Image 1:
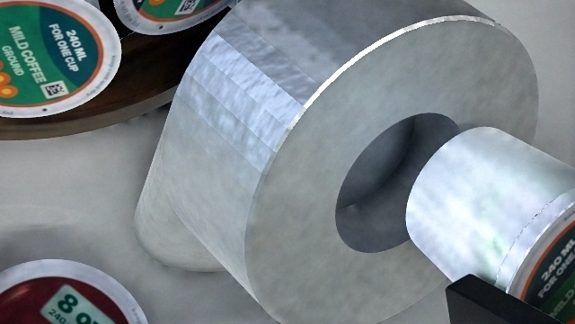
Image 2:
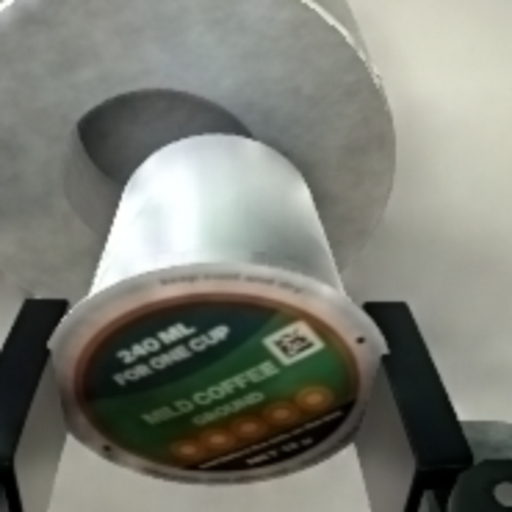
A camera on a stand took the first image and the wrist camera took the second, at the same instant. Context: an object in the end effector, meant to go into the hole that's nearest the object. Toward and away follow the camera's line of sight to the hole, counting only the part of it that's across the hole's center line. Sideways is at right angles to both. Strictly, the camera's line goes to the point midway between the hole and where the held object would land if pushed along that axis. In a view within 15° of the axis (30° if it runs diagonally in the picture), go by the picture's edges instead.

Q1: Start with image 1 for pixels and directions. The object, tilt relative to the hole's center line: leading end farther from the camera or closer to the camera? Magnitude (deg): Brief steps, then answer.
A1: If it were straight, the object would be seen about 55° from end-on
It's seen about 54° from end-on
Its tail end leans 55 - 54 = 1° closer to the camera, so its leading end points farther from the camera
=> Farther, 1°

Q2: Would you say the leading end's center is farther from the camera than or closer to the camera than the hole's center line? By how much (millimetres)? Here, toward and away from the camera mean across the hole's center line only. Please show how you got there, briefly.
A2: Image 1: leading end at (456, 186), hole at (401, 184)
Image 2: leading end at (216, 210), hole at (161, 180)
Let g be the gap along the axis, d the offset away from image 1's camera, and s the offset downward in image 1
s ≈ -8.5 mm
In image 1 it looks 11.0 mm out along the axis: 0.8 g + 0.6 d + 0.01 s = 11.0
In image 2 it looks 11.1 mm across the axis (right is positive): 0.69 d - 0.73 s = 11.1
Solving: g = 8.5 mm, d = 7.1 mm
=> Farther, 7.1 mm
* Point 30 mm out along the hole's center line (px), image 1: (478, 249)
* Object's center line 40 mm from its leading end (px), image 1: (569, 269)
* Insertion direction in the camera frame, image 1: [-0.56, -0.51, 0.66]
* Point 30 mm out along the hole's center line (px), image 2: (148, 286)
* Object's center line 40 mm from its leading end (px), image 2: (216, 373)
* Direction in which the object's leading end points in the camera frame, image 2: [0.07, -0.59, 0.81]
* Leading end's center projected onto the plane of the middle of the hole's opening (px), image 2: (217, 184)
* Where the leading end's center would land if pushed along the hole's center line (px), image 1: (435, 169)

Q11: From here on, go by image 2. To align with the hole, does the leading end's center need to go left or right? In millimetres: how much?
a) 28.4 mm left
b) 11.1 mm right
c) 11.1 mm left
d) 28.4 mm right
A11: c
